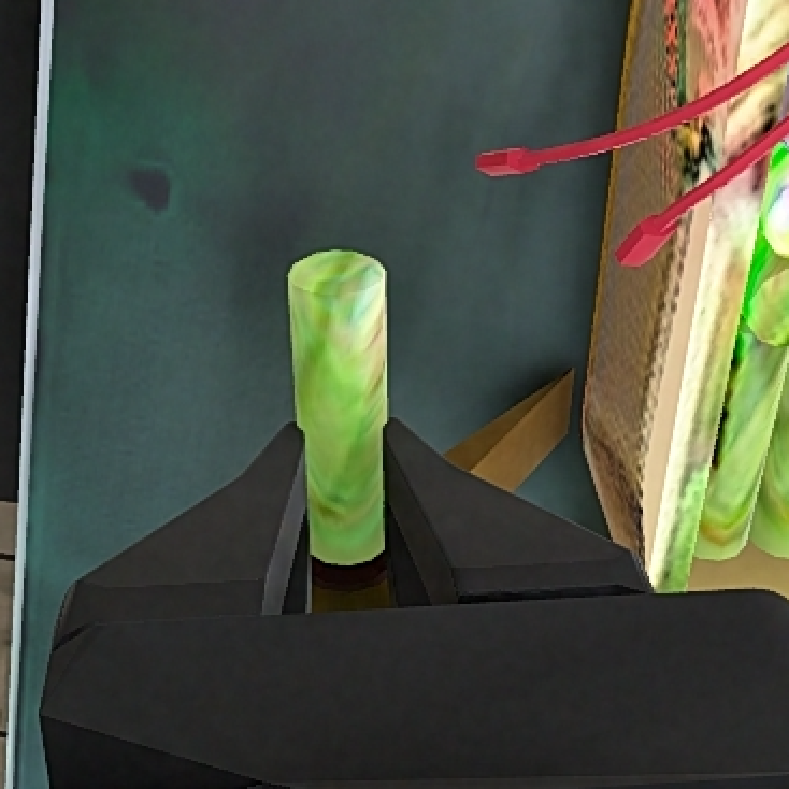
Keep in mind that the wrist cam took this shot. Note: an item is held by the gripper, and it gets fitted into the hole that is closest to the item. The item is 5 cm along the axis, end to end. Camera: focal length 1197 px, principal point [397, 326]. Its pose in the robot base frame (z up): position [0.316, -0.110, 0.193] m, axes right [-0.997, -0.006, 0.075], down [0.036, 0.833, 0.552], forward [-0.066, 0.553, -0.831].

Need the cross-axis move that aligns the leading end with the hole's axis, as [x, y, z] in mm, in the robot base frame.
[0.0, 0.0, 0.1]
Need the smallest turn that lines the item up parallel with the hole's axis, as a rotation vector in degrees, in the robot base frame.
[-5, 0, -1]
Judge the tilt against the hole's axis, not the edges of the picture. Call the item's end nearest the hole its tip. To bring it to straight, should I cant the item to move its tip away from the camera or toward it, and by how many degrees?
Tip away from the camera, 5°
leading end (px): [346, 542]
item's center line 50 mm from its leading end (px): [336, 266]
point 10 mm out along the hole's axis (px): [346, 505]
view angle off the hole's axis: 46°
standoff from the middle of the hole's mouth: 1.9 mm
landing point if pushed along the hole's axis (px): [347, 550]
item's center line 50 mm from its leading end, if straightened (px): [340, 280]
